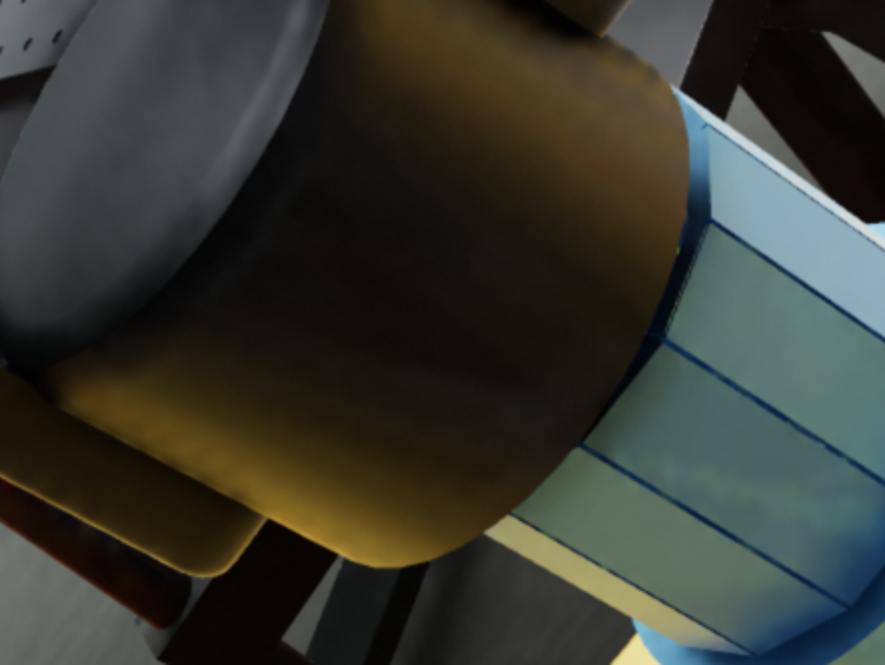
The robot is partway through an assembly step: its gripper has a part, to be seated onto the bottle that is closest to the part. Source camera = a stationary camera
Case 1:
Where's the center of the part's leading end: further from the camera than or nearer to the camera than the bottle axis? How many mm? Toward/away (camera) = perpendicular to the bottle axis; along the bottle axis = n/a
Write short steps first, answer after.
Leading end at (486, 301), bottle at (537, 282)
Gap along the axis ≈ 3.4 mm
Pushed straight on, it lands at (524, 325)
Its miss has a component of 11.7 px nearer to the camera
Scale that way ≈ 7.95 px/mm
Offset = 11.7 / 7.95 = 1.5 mm
=> nearer, 1.5 mm
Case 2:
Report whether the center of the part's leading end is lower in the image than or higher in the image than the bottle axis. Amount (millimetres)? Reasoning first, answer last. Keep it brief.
Leading end at (486, 301), bottle at (537, 282)
Gap along the axis ≈ 3.4 mm
Pushed straight on, it lands at (524, 325)
Its miss has a component of 42.7 px toward the bottom of the picture
Scale that way ≈ 15.18 px/mm
Offset = 42.7 / 15.18 = 2.8 mm
=> lower, 2.8 mm
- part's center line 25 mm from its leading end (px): (182, 114)
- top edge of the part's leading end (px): (638, 57)
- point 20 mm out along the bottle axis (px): (307, 135)
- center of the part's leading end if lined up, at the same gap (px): (499, 258)
